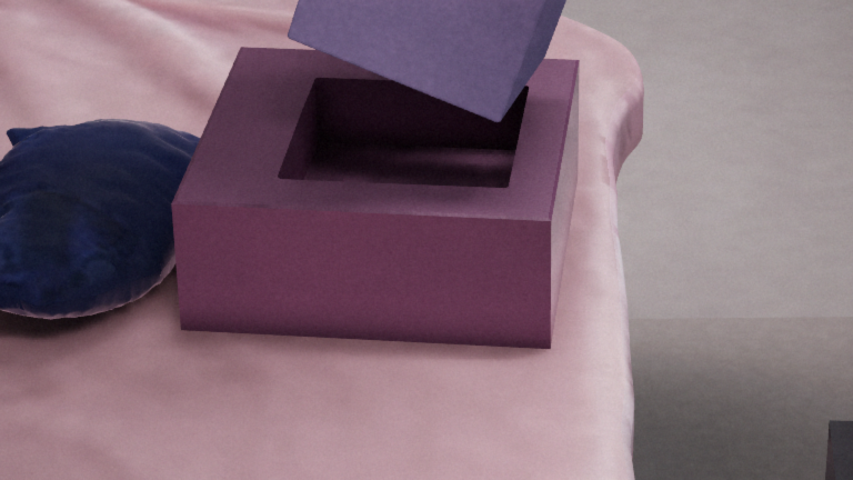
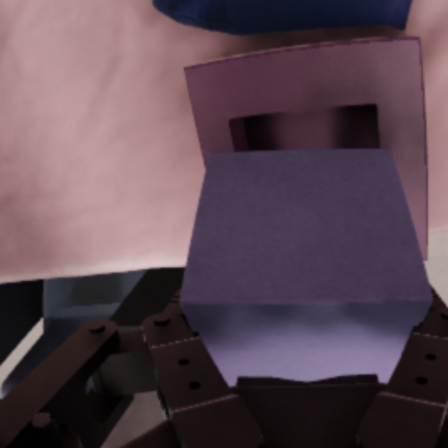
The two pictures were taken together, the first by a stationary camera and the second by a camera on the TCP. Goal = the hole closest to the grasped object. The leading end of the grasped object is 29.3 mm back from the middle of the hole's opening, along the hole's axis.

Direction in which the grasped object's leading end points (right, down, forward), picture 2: [-0.01, -0.72, 0.69]
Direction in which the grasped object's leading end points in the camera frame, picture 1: [-0.32, 0.86, 0.41]
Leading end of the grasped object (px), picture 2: (301, 214)
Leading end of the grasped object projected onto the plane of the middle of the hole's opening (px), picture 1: (421, 132)
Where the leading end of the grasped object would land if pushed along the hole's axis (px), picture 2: (309, 189)
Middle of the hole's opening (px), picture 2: (310, 180)
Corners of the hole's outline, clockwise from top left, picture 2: (227, 118), (377, 102), (386, 239), (254, 246)
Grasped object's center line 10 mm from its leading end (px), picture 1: (429, 21)
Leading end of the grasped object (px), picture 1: (419, 49)
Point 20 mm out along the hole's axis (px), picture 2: (304, 196)
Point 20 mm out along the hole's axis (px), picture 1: (405, 74)
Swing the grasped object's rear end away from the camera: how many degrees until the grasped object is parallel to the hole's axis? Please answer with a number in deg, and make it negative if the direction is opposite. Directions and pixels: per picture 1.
-4
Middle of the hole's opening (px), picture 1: (407, 130)
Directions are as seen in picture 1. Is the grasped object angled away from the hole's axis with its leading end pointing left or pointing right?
Left
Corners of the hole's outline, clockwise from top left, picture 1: (314, 77), (529, 85), (507, 188), (276, 178)
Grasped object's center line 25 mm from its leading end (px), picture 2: (303, 257)
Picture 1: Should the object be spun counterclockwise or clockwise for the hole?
Counterclockwise
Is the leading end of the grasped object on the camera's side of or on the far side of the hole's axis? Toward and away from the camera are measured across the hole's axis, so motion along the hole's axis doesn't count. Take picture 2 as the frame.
Far side
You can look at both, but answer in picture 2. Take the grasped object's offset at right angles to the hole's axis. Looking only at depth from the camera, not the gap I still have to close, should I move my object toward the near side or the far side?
Toward the near side.
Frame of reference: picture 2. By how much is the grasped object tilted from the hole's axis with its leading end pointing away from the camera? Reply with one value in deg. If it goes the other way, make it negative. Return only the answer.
-15
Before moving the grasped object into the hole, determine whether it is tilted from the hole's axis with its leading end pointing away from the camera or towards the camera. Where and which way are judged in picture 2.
Towards
